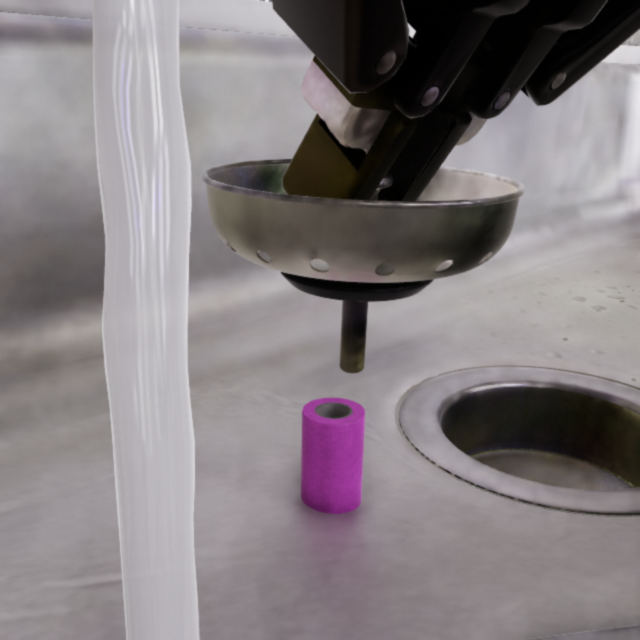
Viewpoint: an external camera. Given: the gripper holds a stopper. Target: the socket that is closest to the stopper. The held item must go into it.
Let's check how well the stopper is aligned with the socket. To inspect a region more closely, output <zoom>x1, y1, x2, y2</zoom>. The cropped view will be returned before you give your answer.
<zoom>270, 250, 480, 460</zoom>
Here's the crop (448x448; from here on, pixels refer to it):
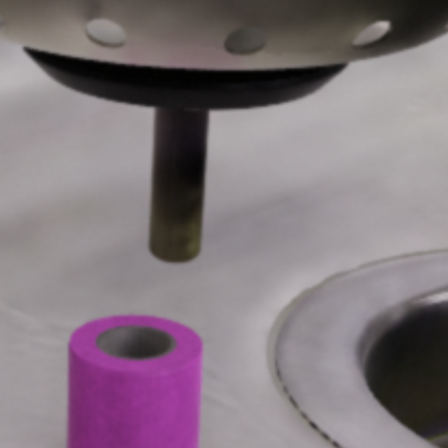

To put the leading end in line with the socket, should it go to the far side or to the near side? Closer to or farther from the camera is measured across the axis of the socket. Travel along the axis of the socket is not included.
Near side

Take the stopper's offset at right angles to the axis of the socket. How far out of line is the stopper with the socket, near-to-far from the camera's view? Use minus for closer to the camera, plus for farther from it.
+4.6 mm

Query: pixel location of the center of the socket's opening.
[136, 342]

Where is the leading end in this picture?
[174, 256]

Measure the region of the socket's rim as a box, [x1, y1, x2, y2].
[100, 327, 171, 357]

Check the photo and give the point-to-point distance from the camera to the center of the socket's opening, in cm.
19.5 cm

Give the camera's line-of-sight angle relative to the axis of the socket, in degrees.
64.7

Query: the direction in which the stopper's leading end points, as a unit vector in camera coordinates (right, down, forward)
[-0.03, 0.95, 0.32]

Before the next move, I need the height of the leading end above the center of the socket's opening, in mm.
10.0
